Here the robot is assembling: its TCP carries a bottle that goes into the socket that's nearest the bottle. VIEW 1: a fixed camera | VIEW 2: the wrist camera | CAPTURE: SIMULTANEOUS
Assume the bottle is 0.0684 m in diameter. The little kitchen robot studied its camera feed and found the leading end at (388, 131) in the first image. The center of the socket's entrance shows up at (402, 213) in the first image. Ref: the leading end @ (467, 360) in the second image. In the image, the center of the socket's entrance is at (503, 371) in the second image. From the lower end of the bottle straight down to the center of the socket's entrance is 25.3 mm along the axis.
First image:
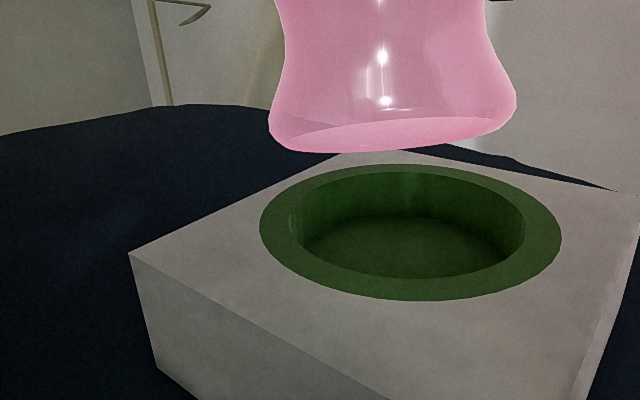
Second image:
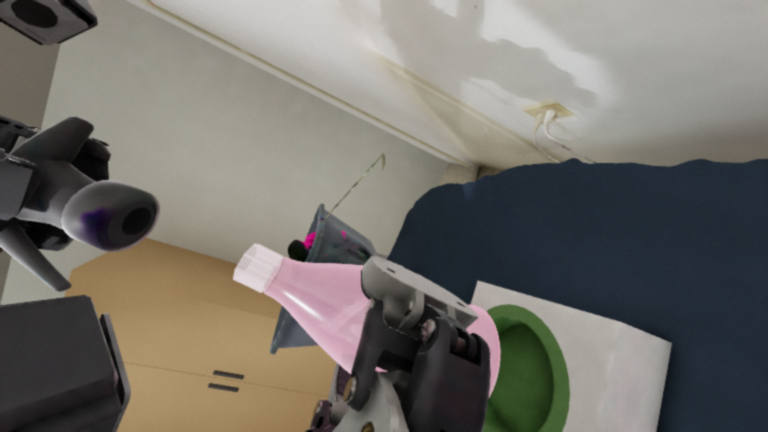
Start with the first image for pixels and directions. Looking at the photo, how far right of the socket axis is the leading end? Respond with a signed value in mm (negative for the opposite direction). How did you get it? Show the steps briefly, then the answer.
Leading end at (388, 131), socket at (402, 213)
Gap along the axis ≈ 25.3 mm
Pushed straight in, it lands at (387, 210)
Its miss has a component of 15.1 px left
Scale that way ≈ 3.26 px/mm
Offset = 15.1 / 3.26 = 4.6 mm
Final answer: -4.6
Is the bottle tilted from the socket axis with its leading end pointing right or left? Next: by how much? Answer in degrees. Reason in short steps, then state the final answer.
Leading end at (388, 131)
30 mm back along its center line: (380, 22)
If it were straight, that would be at (390, 21)
The difference has a component of 10.4 px left
At about 3.75 px/mm, that's 10.4 / 3.75 = 2.8 mm
Its rear end leans asin(2.8 / 30) = 5° that way, so its leading end points right
Final answer: 5° right
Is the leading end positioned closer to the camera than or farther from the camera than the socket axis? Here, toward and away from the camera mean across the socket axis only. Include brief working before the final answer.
The first image: leading end at (388, 131), socket at (402, 213)
The second image: leading end at (467, 360), socket at (503, 371)
Let g be the gap along the axis, d the offset away from the first image's camera, and s the offset to the right in the first image
s ≈ -4.6 mm
In the first image it looks 23.6 mm out along the axis: 0.9 g + 0.44 d + 0.01 s = 23.6
In the second image it looks -0.8 mm across the axis (down is positive): -0.97 d - 0.25 s = -0.8
Solving: g = 25.3 mm, d = 2.0 mm
Final answer: Farther
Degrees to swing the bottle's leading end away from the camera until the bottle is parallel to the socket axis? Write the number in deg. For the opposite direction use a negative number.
9
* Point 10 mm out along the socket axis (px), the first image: (403, 183)
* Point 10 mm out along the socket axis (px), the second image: (491, 368)
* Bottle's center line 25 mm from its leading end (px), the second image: (434, 345)
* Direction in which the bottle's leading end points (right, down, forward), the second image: [0.89, 0.44, 0.11]
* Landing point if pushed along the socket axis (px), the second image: (497, 368)
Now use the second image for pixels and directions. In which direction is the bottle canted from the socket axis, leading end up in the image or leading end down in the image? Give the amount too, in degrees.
7° down
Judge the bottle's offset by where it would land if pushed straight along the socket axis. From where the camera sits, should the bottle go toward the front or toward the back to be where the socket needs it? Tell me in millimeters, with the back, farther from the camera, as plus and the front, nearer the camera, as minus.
-5.0 mm
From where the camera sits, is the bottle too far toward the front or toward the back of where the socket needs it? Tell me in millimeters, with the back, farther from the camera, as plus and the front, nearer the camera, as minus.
+5.0 mm
